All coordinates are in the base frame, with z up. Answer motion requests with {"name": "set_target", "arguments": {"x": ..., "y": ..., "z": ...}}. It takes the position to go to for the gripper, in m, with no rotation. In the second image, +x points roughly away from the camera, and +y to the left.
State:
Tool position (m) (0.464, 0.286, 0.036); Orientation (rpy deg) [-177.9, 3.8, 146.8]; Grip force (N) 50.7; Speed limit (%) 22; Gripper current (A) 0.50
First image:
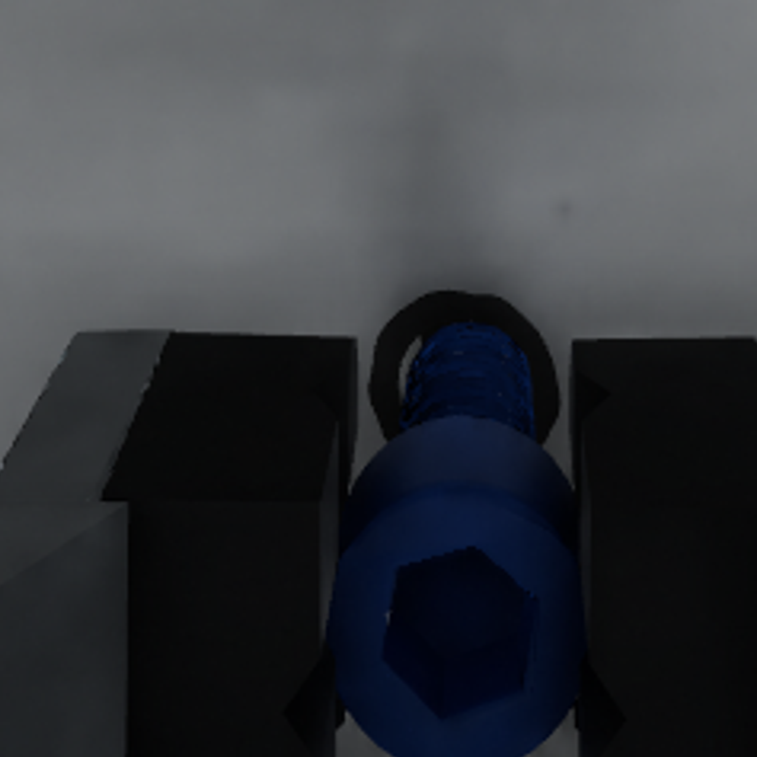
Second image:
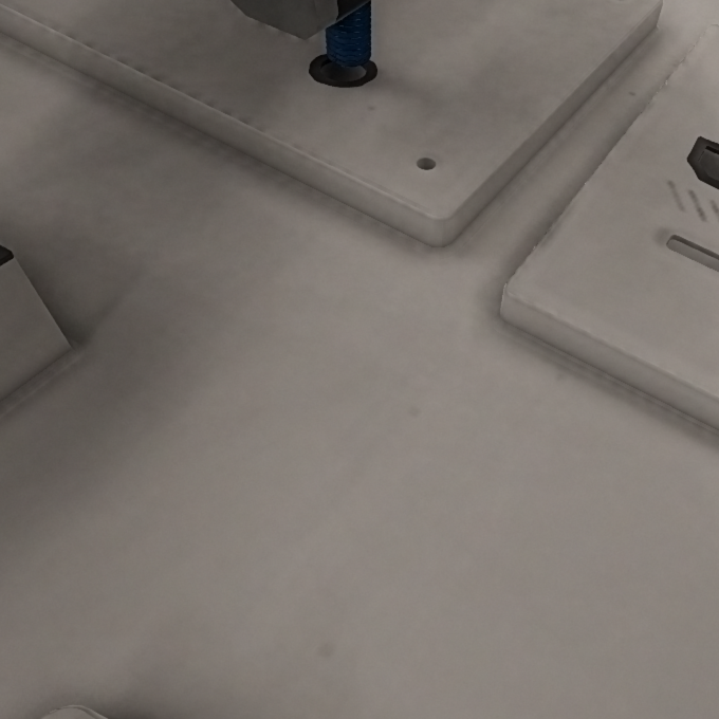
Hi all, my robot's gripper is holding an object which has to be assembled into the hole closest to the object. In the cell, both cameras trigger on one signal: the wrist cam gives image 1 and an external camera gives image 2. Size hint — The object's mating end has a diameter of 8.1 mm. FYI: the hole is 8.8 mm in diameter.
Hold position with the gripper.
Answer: {"name": "set_target", "arguments": {"x": 0.464, "y": 0.286, "z": 0.036}}
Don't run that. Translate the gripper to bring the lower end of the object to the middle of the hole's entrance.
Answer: {"name": "set_target", "arguments": {"x": 0.466, "y": 0.288, "z": 0.032}}
